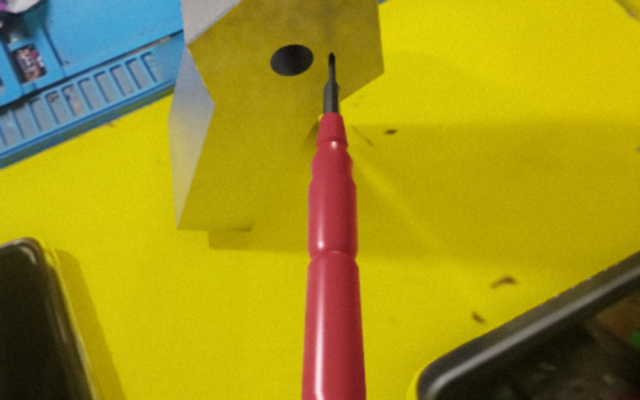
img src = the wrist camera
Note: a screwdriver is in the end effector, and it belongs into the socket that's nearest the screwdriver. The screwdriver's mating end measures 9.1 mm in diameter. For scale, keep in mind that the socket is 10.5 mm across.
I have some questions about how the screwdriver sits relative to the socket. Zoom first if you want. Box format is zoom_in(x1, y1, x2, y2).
zoom_in(240, 0, 440, 200)
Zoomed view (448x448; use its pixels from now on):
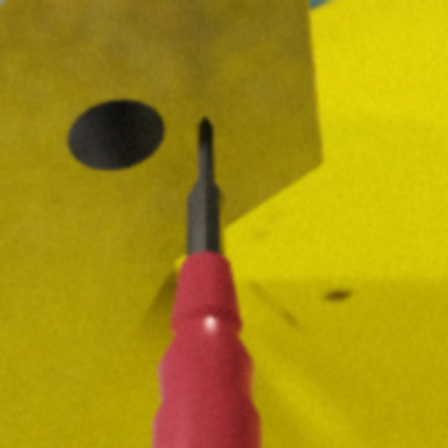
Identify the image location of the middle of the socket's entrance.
(116, 136)
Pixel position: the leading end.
(205, 115)
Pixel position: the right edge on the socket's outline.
(164, 123)
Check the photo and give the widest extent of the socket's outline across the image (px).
99
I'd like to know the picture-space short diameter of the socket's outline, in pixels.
69
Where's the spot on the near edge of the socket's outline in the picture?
(106, 101)
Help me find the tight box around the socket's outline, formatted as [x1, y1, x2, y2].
[67, 99, 165, 170]
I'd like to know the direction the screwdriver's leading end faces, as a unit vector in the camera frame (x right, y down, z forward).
[0.00, -0.86, 0.51]
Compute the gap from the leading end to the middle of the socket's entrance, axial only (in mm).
2.0
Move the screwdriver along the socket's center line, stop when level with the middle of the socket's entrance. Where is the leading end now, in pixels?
(201, 102)
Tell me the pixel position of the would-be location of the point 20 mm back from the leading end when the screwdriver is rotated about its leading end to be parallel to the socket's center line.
(244, 263)
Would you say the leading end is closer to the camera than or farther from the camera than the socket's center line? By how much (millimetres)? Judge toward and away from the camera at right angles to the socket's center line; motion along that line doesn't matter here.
1.8 mm closer
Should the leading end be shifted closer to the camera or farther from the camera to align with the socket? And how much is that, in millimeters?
1.8 mm farther
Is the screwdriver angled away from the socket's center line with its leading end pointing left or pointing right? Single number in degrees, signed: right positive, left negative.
11
